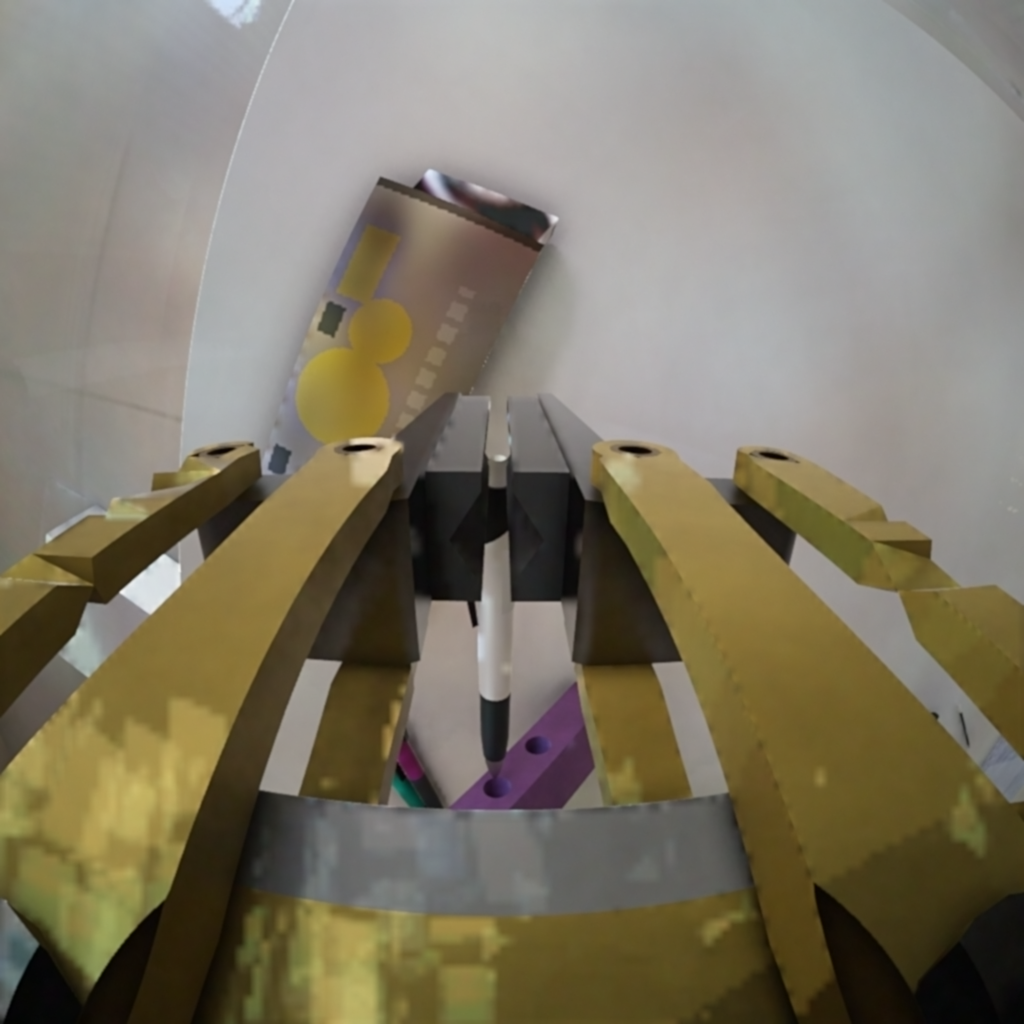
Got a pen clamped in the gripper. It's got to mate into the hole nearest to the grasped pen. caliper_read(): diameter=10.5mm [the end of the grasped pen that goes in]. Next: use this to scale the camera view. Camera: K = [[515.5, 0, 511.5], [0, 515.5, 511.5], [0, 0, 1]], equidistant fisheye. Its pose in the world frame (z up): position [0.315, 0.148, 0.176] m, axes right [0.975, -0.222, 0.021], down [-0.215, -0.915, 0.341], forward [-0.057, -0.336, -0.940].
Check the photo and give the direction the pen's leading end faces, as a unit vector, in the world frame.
[-0.24, -0.96, -0.12]
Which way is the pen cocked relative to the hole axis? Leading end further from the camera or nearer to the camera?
further
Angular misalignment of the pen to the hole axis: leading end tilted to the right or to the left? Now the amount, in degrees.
6° left
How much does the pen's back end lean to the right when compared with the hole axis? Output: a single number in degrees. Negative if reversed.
6
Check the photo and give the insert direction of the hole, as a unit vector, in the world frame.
[-0.13, -0.99, 0.00]
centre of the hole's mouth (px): (496, 787)
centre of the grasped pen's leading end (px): (494, 777)
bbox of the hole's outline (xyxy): [483, 777, 511, 798]
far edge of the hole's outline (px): (495, 777)
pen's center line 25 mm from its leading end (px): (494, 741)
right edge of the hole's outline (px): (511, 785)
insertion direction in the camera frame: [0.10, 0.94, 0.34]
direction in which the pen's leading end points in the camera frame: [-0.03, 0.89, 0.45]
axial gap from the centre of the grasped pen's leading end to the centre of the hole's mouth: 7.0 mm
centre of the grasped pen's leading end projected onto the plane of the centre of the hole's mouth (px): (496, 787)
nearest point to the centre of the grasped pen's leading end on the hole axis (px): (495, 777)
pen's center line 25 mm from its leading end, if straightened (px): (487, 736)
